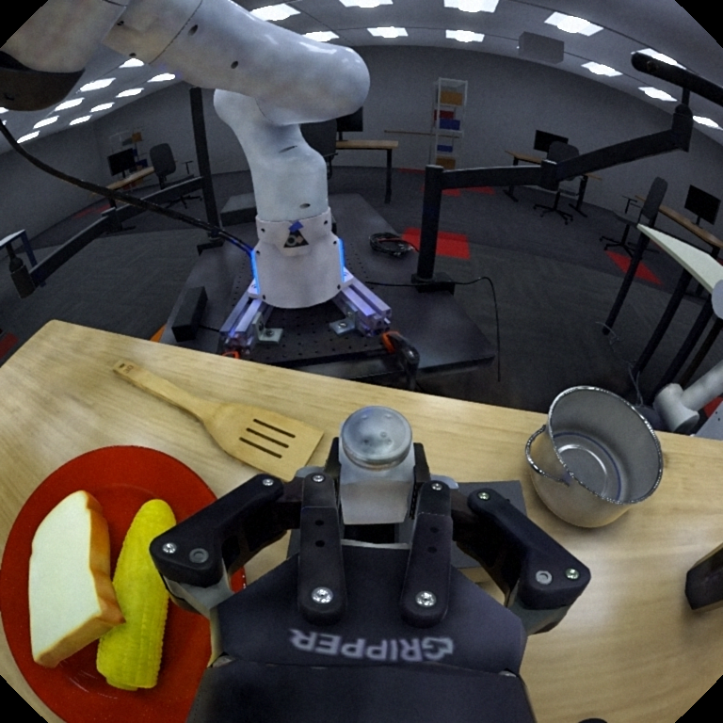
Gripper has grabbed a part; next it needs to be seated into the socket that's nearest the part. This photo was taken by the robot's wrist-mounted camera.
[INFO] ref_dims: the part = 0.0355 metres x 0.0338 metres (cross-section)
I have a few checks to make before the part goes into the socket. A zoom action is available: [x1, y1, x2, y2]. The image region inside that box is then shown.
[240, 410, 450, 620]
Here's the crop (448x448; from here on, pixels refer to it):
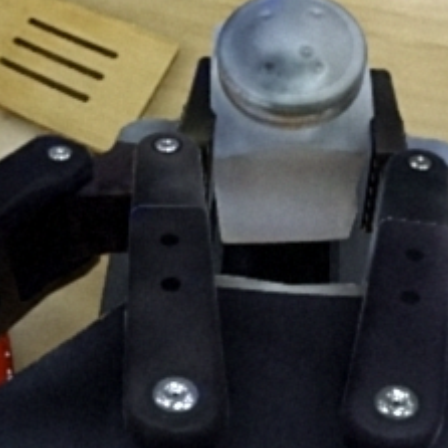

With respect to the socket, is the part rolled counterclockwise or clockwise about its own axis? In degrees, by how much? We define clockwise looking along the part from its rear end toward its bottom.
5 deg counterclockwise

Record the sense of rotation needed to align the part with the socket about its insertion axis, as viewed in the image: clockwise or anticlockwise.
clockwise

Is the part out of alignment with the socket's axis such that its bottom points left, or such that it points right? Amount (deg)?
0 deg

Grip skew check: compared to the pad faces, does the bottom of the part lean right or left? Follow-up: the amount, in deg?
1 deg right

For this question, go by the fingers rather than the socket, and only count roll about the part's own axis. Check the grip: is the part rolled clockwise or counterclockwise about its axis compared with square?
Counterclockwise

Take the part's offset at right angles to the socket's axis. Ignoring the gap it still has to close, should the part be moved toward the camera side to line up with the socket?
Yes

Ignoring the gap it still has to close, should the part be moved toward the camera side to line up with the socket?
Yes
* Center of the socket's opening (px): (276, 248)
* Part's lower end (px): (283, 184)
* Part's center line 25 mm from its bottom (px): (286, 142)
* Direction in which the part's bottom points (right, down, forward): [0.00, 0.75, 0.66]
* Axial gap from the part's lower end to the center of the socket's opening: 8.2 mm
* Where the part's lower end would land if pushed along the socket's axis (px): (282, 195)
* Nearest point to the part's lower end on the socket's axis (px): (277, 238)
